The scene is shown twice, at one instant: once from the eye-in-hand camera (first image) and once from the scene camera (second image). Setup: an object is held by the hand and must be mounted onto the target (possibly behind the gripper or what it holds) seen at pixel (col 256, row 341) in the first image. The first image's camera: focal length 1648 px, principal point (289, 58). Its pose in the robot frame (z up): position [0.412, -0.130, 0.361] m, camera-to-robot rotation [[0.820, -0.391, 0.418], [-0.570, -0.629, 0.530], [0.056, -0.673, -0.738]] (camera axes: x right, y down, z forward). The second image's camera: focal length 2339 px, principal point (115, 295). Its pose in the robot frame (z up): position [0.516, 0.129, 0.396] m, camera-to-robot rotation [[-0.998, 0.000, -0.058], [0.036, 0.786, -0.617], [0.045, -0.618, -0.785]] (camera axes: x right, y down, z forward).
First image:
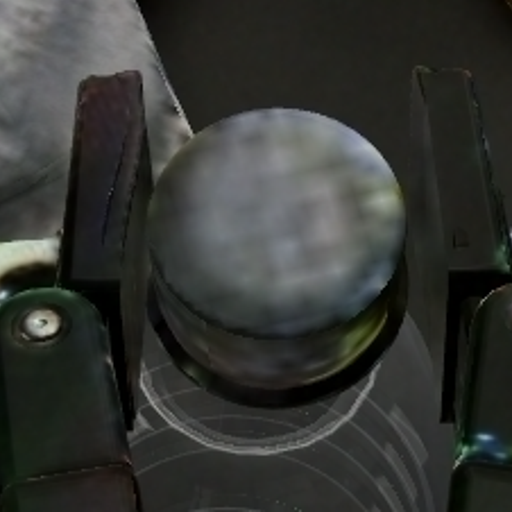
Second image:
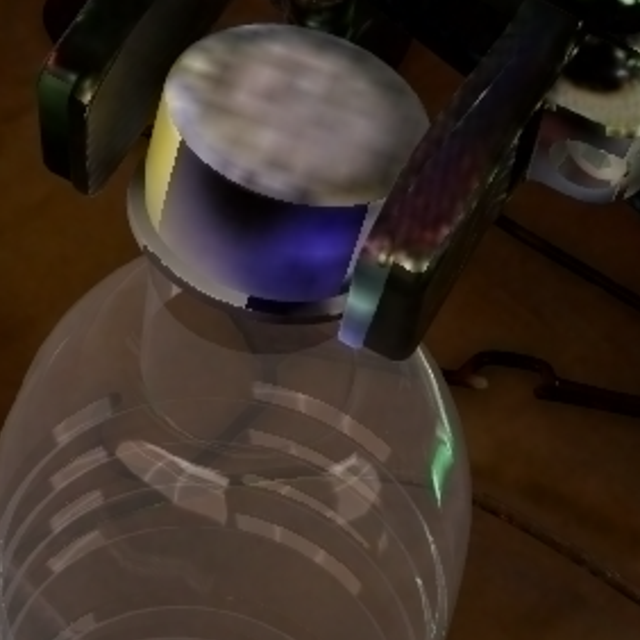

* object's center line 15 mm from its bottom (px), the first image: (275, 229)
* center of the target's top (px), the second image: (248, 348)
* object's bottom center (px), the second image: (265, 225)
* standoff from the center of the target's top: 0.0180 m
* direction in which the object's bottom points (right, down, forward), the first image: [0.00, 0.54, 0.84]
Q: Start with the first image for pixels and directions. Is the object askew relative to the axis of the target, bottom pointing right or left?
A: right
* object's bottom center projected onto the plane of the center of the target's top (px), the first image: (269, 364)
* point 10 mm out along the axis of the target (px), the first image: (259, 298)
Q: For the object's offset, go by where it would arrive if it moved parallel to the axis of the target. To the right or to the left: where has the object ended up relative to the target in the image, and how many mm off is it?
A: To the right, 1.9 mm
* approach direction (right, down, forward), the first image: [-0.06, 0.67, 0.74]
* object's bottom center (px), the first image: (276, 285)
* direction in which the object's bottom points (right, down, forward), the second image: [-0.18, 0.69, 0.70]
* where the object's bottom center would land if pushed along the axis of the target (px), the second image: (250, 322)
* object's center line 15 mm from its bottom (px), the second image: (296, 127)
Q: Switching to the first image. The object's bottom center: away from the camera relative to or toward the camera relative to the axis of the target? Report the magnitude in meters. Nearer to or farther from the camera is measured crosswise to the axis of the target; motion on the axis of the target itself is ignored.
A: toward, 0.0034 m
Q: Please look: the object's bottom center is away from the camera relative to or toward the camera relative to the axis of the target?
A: toward
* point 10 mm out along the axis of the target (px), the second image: (256, 296)
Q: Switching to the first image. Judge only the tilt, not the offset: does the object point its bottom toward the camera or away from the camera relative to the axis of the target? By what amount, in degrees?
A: away, 10°
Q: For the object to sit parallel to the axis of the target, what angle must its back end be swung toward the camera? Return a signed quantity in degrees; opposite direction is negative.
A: -10
